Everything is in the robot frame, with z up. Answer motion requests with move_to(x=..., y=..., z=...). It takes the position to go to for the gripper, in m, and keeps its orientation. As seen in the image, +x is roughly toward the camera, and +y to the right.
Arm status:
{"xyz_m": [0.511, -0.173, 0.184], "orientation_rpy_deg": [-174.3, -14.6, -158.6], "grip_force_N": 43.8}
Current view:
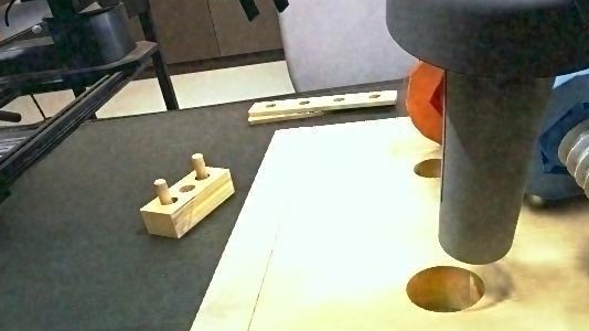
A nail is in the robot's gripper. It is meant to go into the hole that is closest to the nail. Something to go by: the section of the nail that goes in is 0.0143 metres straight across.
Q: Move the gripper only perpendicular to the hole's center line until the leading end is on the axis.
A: move_to(x=0.513, y=-0.179, z=0.184)
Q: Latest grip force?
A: 43.8 N
